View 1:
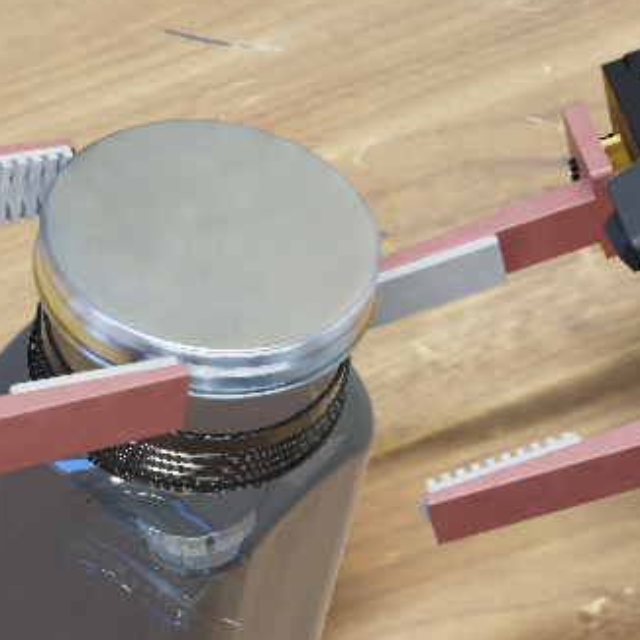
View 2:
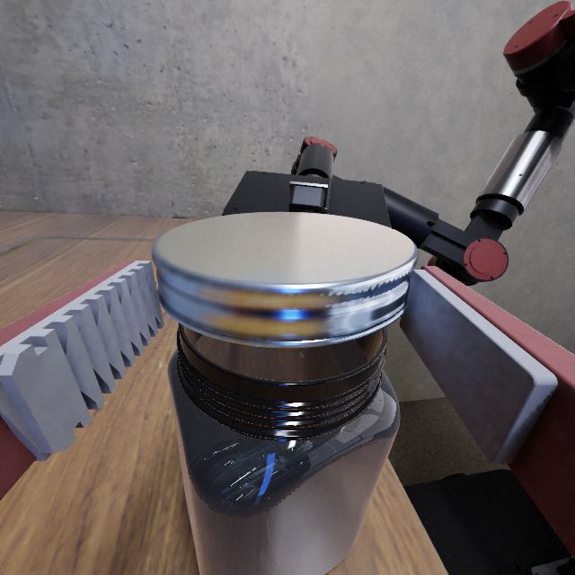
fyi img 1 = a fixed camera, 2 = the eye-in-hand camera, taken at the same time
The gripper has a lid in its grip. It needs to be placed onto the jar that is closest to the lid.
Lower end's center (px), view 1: (202, 278)
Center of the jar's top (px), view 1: (198, 318)
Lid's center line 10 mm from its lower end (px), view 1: (206, 248)
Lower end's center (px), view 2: (285, 277)
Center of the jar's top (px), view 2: (284, 309)
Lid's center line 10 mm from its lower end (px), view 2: (285, 250)
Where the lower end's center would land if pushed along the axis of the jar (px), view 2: (282, 310)
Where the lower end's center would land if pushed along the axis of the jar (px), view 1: (194, 316)
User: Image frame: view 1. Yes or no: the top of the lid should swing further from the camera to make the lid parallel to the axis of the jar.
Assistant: No
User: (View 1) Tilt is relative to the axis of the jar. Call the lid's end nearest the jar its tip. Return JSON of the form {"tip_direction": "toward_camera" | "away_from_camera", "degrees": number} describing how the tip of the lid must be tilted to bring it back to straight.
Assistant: {"tip_direction": "away_from_camera", "degrees": 3.3}
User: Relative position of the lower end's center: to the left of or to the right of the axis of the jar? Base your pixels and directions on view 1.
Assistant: Left
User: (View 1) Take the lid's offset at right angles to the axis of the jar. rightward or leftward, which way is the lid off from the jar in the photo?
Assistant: leftward
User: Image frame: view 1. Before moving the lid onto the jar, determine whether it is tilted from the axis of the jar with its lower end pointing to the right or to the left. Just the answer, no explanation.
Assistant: Right
